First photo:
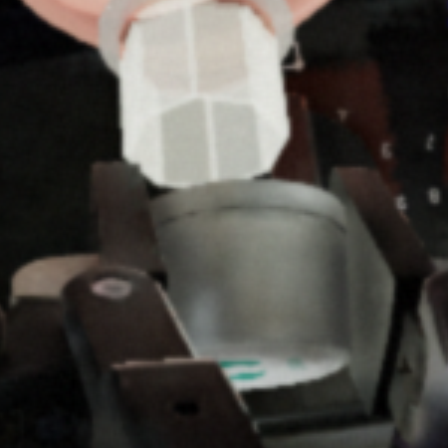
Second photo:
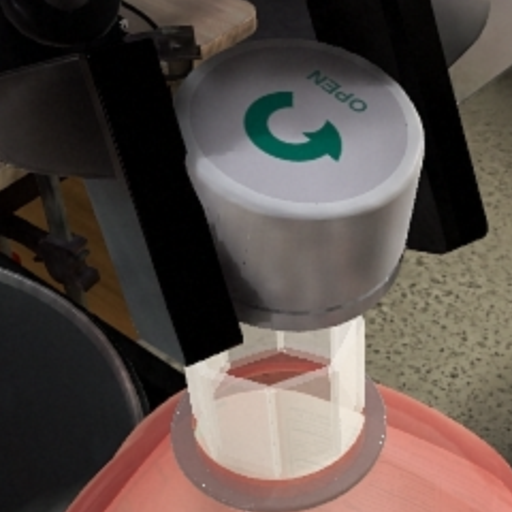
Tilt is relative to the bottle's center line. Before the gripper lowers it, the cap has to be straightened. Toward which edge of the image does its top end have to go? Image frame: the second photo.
Left
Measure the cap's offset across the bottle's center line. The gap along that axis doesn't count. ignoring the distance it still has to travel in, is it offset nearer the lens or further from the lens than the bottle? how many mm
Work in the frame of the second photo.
further from the lens, 3 mm
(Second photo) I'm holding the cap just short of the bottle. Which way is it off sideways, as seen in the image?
Right.
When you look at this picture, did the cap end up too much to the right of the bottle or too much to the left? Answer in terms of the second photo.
right
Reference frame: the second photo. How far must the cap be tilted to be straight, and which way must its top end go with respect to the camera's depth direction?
10 degrees, top end away from the camera
